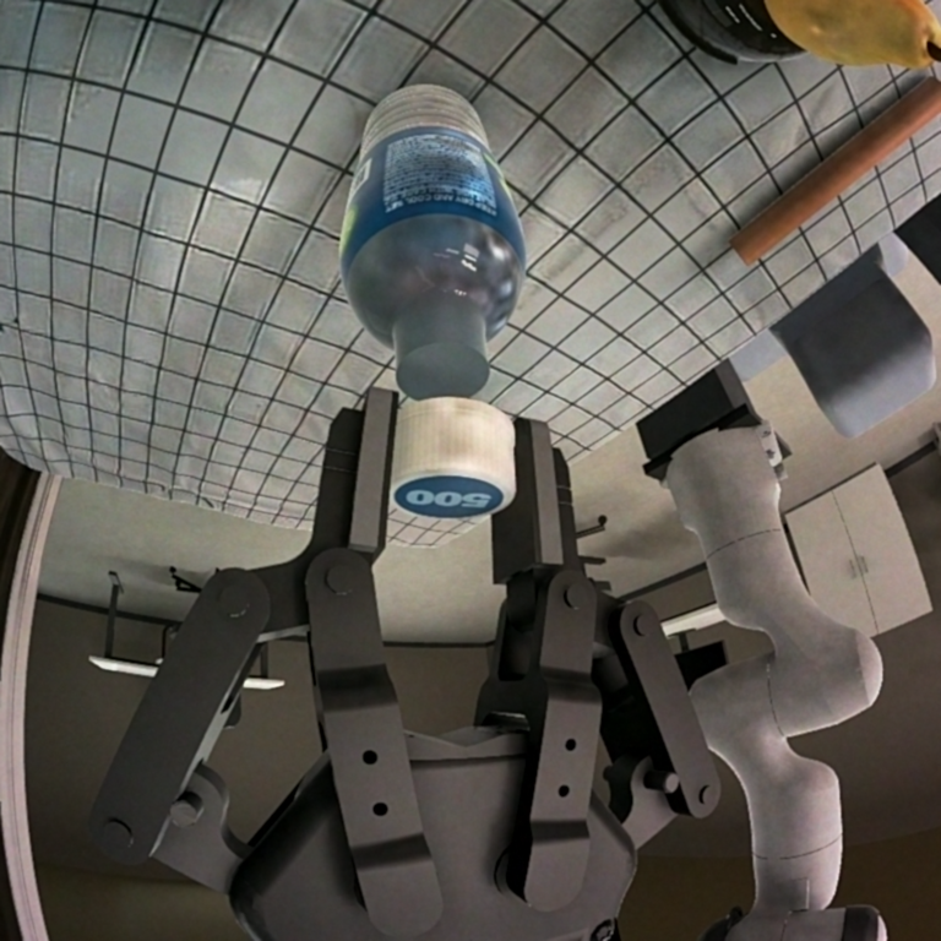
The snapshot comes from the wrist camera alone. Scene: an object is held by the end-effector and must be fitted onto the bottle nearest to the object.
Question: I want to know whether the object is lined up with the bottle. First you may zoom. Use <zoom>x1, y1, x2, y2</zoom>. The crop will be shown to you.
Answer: <zoom>330, 320, 580, 570</zoom>
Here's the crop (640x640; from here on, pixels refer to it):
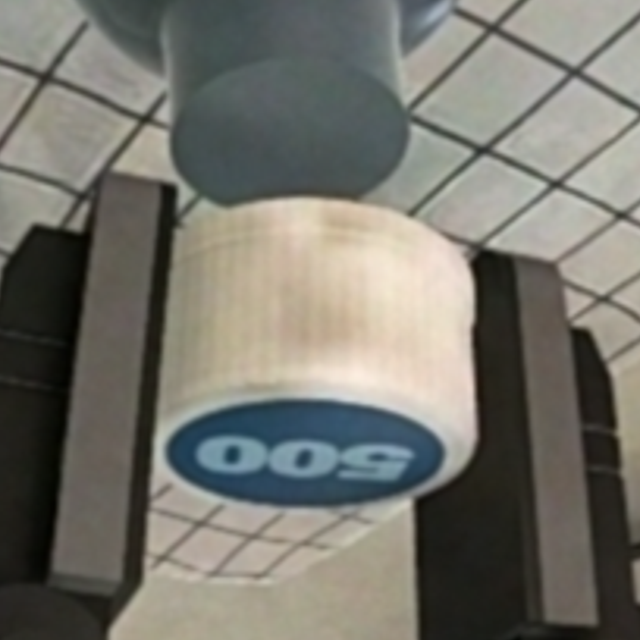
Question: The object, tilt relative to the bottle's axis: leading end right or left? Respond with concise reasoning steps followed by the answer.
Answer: Leading end at [306, 292]
10 mm back along its center line: [305, 387]
If it were straight, that would be at [315, 383]
The difference has a component of 10.1 px left
At about 11.05 px/mm, that's 10.1 / 11.05 = 0.9 mm
Its back end leans asin(0.9 / 10) = 5° that way, so its leading end points right
=> Right
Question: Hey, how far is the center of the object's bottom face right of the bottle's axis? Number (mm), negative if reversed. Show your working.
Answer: Leading end at [306, 292], bottle at [290, 143]
Gap along the axis ≈ 18.6 mm
Pushed straight on, it lands at [293, 144]
Its miss has a component of 2.8 px right
Scale that way ≈ 9.68 px/mm
Offset = 2.8 / 9.68 = 0.3 mm
=> 0.3
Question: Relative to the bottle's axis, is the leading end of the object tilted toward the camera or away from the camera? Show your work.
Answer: If it were straight, the object would be seen about 56° from end-on
It's seen about 59° from end-on
Its back end leans 59 - 56 = 3° away from the camera, so its leading end points toward the camera
=> Toward
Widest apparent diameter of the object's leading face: 330 px
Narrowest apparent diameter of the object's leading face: 170 px
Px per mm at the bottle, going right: 9.7
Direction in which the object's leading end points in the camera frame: [-0.01, -0.90, 0.44]
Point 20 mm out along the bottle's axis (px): [304, 303]
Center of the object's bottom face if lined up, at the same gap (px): [303, 291]
